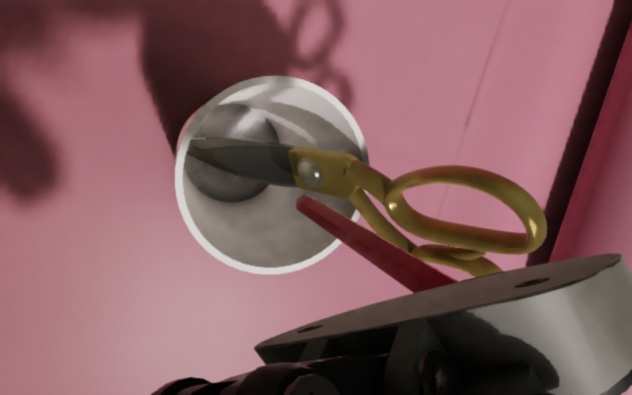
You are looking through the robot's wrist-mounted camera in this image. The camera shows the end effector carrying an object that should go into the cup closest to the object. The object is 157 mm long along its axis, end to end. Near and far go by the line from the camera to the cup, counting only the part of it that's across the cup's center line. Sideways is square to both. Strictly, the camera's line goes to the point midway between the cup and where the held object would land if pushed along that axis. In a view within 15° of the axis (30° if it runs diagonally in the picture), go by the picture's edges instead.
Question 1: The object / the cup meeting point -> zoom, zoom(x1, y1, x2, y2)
zoom(120, 5, 510, 395)
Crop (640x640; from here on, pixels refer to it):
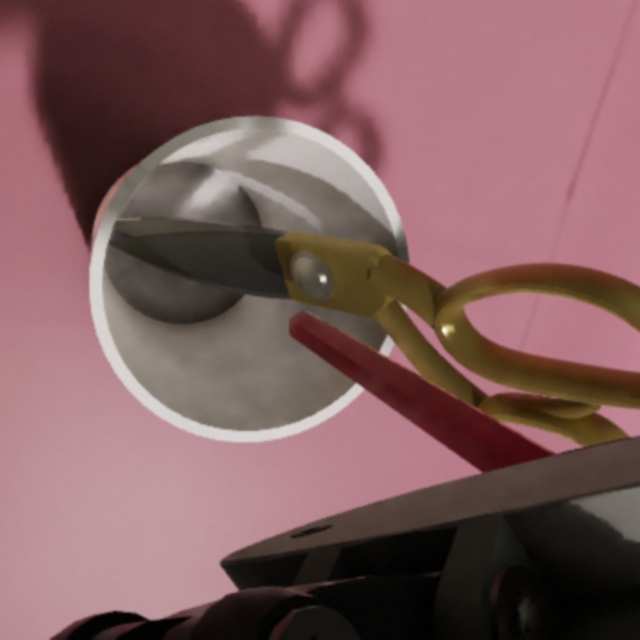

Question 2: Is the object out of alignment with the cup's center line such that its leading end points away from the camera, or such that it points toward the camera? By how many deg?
Away, 1°

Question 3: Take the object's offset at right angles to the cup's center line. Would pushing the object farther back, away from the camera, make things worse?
Yes

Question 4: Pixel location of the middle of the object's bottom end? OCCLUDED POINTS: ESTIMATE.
[303, 326]

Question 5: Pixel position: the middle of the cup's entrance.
[258, 283]

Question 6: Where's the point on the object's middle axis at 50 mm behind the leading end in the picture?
[368, 367]

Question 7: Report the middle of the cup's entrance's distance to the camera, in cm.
23.5 cm

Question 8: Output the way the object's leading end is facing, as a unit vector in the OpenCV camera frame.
[-0.29, -0.16, 0.94]

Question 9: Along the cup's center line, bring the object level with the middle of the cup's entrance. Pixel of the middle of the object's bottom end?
[303, 326]

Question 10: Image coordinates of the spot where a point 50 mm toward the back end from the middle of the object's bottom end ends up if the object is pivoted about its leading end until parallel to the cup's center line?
[372, 369]

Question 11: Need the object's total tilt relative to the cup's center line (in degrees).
1°
